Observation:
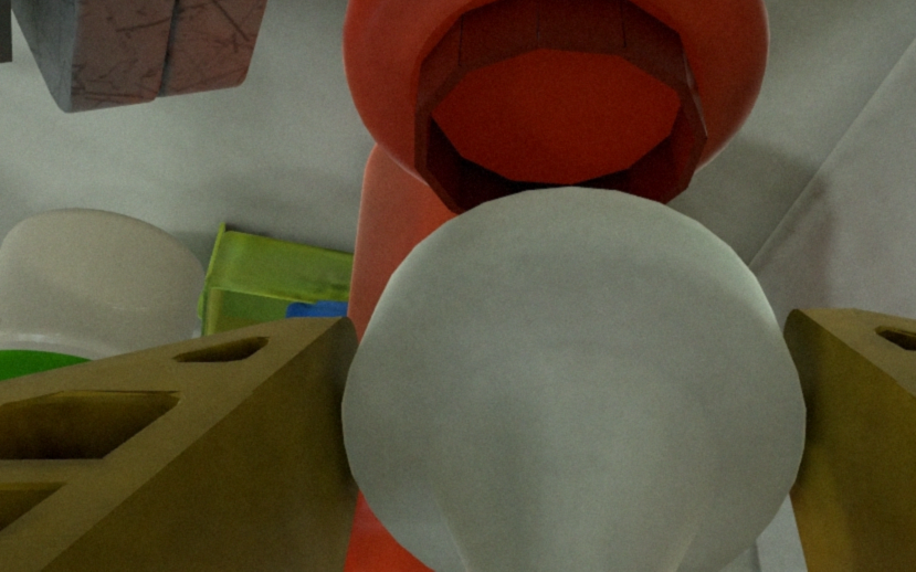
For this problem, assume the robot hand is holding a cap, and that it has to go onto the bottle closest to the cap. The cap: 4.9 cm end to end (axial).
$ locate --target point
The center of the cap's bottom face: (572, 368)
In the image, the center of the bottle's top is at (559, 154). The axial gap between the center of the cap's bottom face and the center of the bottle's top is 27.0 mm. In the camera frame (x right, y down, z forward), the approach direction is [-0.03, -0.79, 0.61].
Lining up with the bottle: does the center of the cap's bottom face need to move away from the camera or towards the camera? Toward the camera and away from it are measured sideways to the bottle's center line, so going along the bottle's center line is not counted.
towards
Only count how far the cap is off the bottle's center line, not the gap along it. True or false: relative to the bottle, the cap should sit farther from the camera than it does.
False
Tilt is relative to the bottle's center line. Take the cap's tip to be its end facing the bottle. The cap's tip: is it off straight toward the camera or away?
Away, by 27°.
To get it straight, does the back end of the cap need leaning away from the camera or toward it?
Away from the camera
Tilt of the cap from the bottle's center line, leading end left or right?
right
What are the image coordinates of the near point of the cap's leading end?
(568, 181)
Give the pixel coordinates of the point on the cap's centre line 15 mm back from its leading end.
(570, 475)
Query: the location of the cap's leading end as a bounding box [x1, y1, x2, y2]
[371, 180, 777, 520]
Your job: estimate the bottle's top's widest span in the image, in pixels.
294
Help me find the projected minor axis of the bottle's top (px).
198
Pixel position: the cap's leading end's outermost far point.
(575, 520)
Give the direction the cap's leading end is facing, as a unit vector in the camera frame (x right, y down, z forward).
[0.04, -0.42, 0.91]
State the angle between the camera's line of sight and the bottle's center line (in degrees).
48
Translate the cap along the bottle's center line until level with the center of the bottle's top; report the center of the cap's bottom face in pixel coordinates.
(562, 165)
